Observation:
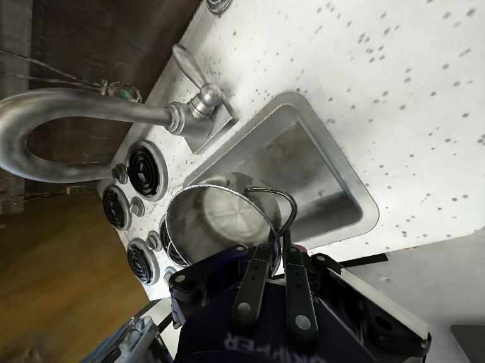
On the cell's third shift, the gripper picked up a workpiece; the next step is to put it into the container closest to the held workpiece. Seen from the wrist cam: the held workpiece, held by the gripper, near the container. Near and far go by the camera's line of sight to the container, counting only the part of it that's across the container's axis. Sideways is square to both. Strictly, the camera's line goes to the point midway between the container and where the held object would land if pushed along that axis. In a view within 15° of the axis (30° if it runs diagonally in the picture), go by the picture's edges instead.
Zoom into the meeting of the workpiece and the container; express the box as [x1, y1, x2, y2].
[70, 0, 370, 300]
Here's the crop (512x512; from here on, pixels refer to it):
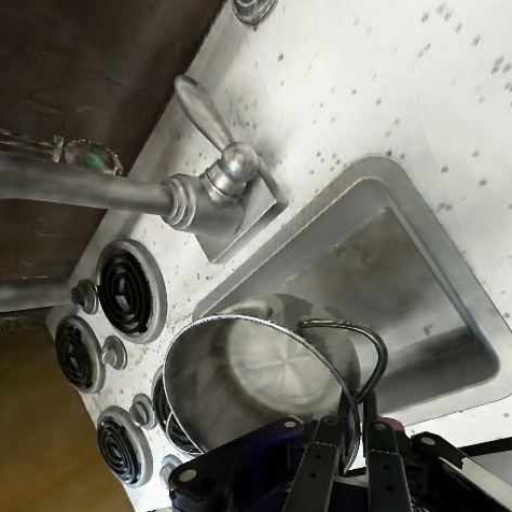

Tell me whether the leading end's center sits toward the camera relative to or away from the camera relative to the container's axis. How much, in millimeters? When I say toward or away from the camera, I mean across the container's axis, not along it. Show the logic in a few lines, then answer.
Leading end at [286, 360], container at [310, 339]
Gap along the axis ≈ 28.2 mm
Pushed straight in, it lands at [303, 349]
Its miss has a component of 11.6 px away from the camera
Scale that way ≈ 0.97 px/mm
Offset = 11.6 / 0.97 = 12.0 mm
Answer: 12.0 mm away

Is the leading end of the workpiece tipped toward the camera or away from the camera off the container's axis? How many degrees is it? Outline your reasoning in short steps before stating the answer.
Leading end at [286, 360]
50 mm back along its center line: [259, 401]
If it were straight, that would be at [247, 387]
The difference has a component of 1.4 px toward the camera
At about 1.12 px/mm, that's 1.4 / 1.12 = 1.2 mm
Its tail end leans asin(1.2 / 50) = 1° that way, so its leading end points away from the camera
Answer: 1° away

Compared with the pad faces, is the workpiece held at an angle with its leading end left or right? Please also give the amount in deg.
5° right

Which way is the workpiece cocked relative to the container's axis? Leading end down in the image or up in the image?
up

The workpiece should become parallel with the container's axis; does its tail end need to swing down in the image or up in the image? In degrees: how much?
13° up
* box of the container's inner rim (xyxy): [196, 168, 510, 451]
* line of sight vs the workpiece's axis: 38°
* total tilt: 13°
